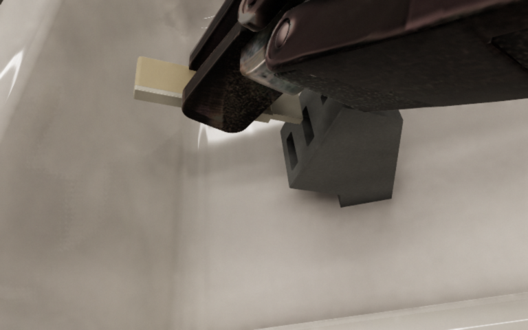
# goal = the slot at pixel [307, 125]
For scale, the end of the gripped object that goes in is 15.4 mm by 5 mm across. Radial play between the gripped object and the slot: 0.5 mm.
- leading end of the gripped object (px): (299,109)
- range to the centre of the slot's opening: 14.6 cm
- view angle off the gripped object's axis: 66 degrees
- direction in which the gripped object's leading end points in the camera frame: [0.93, 0.13, 0.35]
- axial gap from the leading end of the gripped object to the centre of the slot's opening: 4.5 mm
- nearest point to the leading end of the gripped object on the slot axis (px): (295,123)
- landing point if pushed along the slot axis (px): (310,111)

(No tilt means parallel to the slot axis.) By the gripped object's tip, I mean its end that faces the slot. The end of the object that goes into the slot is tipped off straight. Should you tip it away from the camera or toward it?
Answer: toward

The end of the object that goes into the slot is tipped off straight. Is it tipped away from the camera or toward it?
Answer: away

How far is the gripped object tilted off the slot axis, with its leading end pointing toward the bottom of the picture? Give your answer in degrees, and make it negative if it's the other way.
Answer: -1

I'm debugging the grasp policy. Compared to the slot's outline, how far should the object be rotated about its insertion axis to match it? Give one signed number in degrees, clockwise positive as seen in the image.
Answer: -4°

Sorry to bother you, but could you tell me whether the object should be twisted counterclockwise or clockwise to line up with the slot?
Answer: Counterclockwise

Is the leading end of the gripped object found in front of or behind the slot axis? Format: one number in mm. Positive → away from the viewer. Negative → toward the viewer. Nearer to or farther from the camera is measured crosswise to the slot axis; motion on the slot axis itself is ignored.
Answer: -0.7

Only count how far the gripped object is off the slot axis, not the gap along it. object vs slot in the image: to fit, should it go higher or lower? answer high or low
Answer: low

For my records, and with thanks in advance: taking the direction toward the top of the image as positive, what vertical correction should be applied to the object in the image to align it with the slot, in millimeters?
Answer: -5.2 mm
